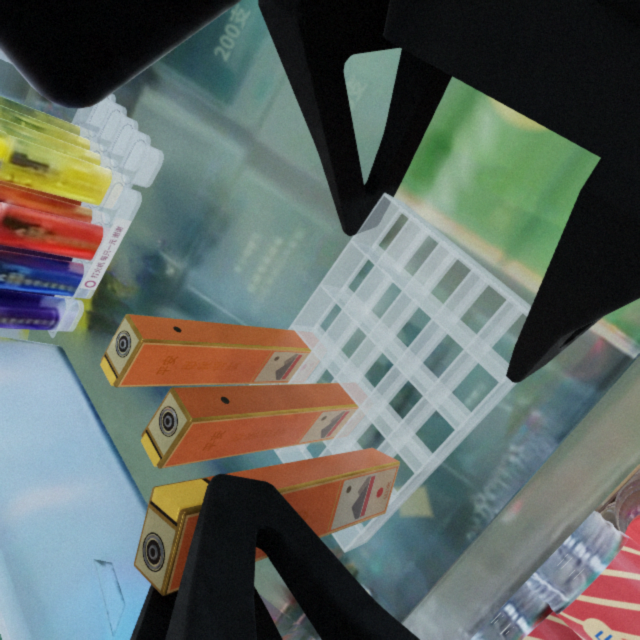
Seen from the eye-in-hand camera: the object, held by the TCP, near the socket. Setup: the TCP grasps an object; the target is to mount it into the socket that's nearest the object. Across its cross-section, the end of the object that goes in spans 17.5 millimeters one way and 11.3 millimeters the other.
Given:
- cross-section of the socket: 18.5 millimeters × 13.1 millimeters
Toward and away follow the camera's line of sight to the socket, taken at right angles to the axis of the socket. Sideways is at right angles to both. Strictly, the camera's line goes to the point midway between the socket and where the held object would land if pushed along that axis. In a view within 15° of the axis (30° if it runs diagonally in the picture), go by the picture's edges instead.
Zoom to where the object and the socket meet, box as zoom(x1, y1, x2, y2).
zoom(250, 380, 440, 570)
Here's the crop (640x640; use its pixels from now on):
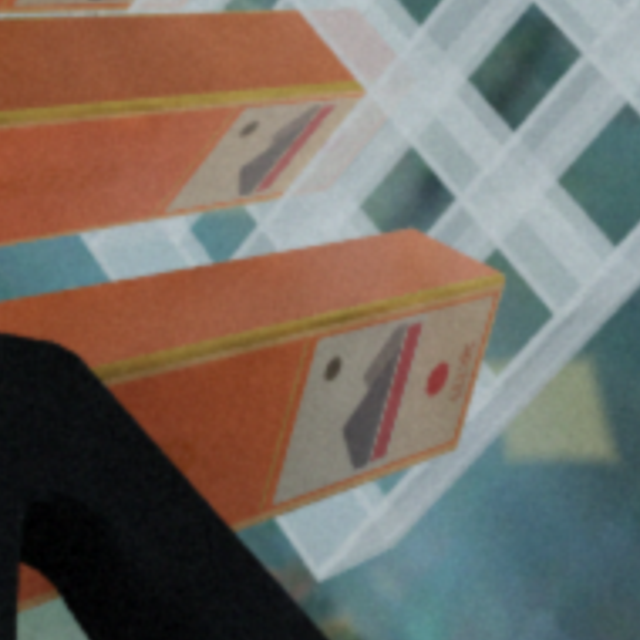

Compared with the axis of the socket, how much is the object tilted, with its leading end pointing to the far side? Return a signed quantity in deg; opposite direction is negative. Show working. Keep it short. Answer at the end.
Leading end at [434, 337]
30 mm back along its center line: [235, 391]
If it were straight, that would be at [241, 397]
The difference has a component of 3.9 px to the far side
At about 9.77 px/mm, that's 3.9 / 9.77 = 0.4 mm
Its rear end leans asin(0.4 / 30) = 1° that way, so its leading end points to the near side
Answer: -1

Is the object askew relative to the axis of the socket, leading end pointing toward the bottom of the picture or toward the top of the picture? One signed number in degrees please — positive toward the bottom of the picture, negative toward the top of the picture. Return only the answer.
1

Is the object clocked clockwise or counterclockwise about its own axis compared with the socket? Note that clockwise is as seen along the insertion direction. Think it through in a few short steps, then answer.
Across its leading end, its midline runs from [409, 424] to [459, 249]
Matched to the socket, that would run from [380, 397] to [490, 274]
So it's rolled about 25° counterclockwise
Answer: Counterclockwise
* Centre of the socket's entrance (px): [447, 324]
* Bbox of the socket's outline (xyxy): [349, 205, 553, 444]
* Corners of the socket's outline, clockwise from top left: [461, 205], [553, 315], [433, 444], [349, 334]
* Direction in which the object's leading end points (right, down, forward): [0.62, 0.09, 0.78]
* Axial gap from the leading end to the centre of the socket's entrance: 2.4 mm
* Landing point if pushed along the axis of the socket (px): [447, 332]
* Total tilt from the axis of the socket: 1 degree
